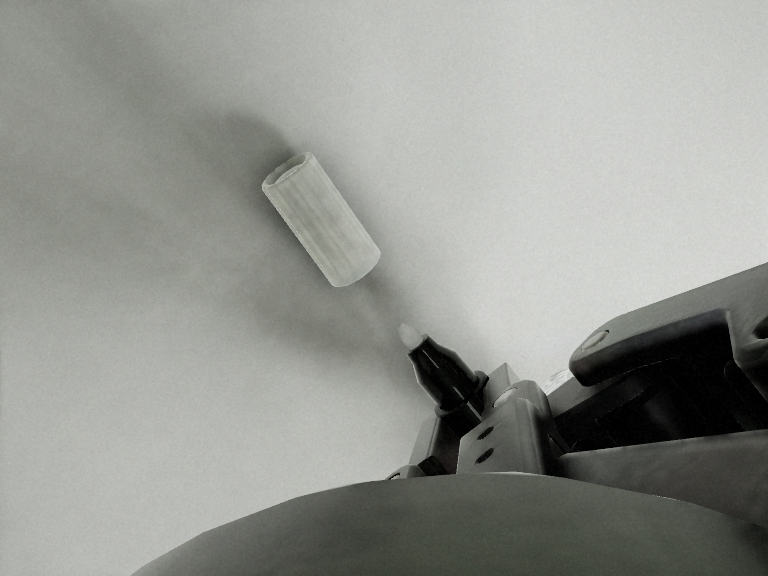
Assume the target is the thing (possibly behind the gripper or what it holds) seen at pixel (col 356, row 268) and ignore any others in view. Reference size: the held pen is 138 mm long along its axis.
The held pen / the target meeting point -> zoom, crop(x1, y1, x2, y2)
crop(290, 210, 500, 420)
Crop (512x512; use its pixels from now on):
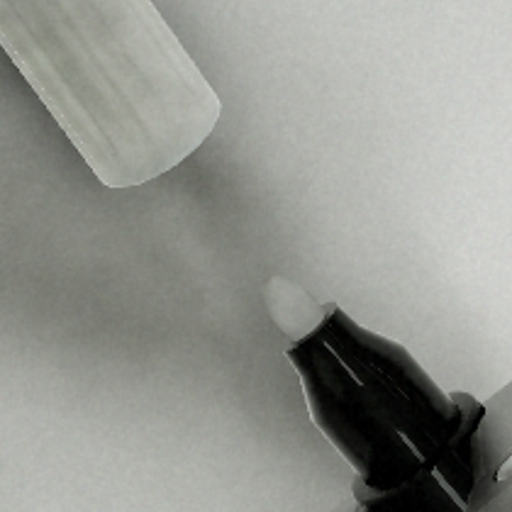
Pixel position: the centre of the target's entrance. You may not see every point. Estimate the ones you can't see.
[161, 141]
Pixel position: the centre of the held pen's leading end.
[266, 277]
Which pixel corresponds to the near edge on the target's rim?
[175, 162]
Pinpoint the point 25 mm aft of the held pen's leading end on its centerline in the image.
[437, 474]
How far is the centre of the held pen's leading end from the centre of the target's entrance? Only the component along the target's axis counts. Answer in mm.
12.8 mm
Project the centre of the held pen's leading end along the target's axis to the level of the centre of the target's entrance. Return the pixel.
[192, 173]
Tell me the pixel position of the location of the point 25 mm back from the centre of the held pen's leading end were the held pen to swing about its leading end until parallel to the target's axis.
[397, 462]
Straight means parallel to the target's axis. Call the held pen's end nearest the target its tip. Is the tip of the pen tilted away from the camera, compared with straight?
Yes
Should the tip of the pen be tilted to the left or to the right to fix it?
The tip should be tilted to the right.
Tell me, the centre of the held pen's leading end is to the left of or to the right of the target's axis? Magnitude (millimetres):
right, 0.6 mm
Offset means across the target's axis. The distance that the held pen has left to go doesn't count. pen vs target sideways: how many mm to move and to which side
0.6 mm, left
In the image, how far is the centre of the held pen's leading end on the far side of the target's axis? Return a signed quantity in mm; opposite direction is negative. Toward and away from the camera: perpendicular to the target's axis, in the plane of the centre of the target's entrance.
-9.9
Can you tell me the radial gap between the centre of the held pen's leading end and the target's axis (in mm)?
9.9 mm
